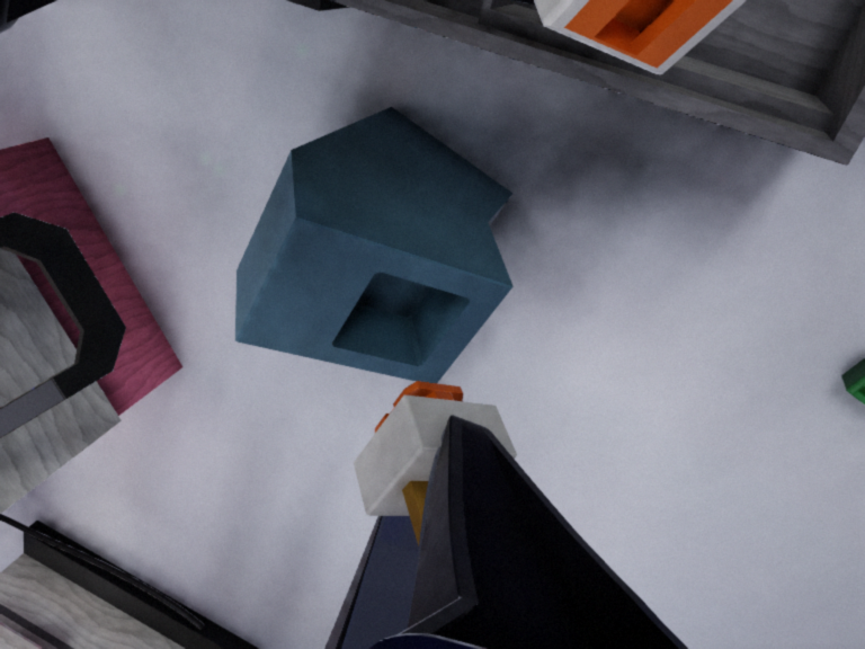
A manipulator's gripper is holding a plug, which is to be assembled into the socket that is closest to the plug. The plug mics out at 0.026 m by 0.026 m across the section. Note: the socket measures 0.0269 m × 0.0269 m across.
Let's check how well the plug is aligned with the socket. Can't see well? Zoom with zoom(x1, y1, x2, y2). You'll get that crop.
zoom(250, 200, 570, 520)
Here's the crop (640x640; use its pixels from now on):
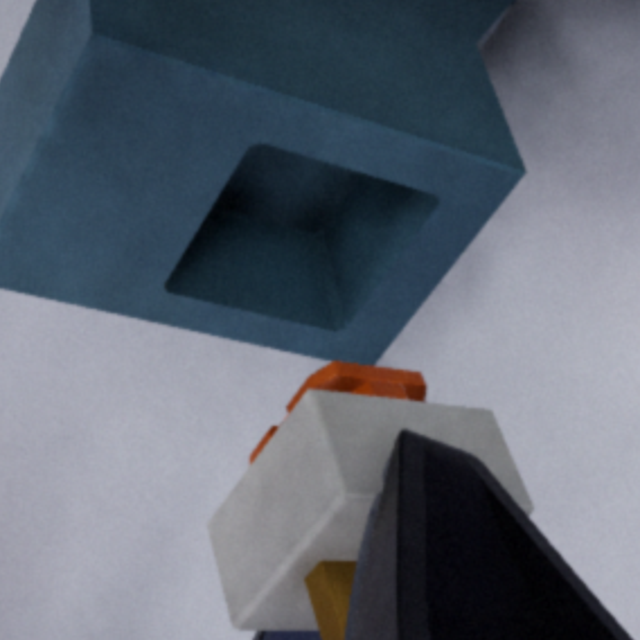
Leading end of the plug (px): (333, 419)
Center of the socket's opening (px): (301, 244)
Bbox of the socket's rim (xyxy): [160, 140, 444, 333]
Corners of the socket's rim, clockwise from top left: (252, 140), (444, 197), (342, 333), (160, 290)
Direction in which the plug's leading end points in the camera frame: [-0.28, -0.72, 0.63]
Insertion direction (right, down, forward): [-0.18, -0.71, 0.68]
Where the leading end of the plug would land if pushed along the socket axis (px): (304, 280)
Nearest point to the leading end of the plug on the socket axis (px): (330, 384)
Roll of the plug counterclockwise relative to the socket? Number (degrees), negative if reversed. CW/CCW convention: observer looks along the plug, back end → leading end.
0
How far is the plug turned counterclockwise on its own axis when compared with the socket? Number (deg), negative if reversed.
0
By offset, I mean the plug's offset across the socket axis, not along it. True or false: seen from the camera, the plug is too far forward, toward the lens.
False
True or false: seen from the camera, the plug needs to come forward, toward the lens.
True
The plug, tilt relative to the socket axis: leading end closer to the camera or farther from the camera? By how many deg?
Closer, 3°
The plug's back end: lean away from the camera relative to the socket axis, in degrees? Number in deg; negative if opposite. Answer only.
3
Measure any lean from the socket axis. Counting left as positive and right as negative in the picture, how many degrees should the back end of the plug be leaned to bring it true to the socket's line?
6°
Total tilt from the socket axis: 7°
